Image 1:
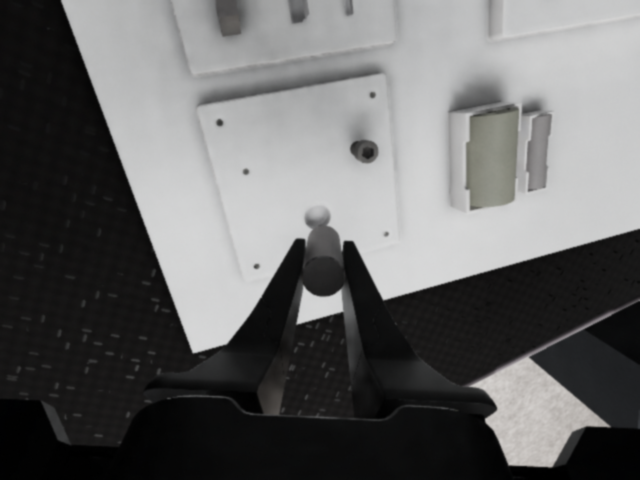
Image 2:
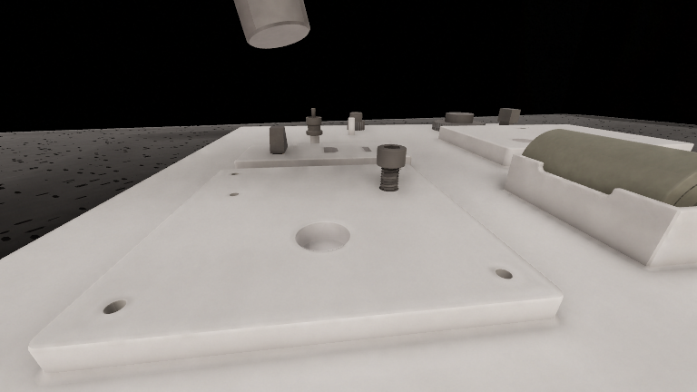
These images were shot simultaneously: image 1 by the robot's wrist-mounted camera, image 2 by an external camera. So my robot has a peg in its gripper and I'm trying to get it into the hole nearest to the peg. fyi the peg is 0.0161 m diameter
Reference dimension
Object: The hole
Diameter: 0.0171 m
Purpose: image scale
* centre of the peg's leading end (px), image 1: [323, 241]
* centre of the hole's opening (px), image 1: [317, 216]
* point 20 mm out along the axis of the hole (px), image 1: [325, 226]
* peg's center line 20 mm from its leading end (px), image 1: [323, 253]
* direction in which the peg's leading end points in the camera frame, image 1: [0.01, -0.27, 0.96]
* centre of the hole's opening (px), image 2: [323, 234]
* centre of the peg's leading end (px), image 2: [279, 37]
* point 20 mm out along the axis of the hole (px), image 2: [320, 175]
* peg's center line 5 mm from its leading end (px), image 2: [273, 15]
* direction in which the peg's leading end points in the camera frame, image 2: [0.23, 0.93, 0.29]
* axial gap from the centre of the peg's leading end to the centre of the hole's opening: 54.8 mm
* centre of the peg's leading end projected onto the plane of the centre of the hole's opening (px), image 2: [296, 226]
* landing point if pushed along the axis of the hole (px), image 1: [302, 210]
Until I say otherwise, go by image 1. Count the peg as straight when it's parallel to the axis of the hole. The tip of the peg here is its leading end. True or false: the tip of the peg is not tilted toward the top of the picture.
True
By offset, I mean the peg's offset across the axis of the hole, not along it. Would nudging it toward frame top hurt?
Yes
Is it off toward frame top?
Yes
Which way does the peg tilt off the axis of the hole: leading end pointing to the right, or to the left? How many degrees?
14° right
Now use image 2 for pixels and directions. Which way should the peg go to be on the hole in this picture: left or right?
right
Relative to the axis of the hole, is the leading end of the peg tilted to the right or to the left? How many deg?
13° right
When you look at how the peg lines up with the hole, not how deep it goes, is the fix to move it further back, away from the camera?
No
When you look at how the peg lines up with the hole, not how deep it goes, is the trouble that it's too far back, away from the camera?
Yes
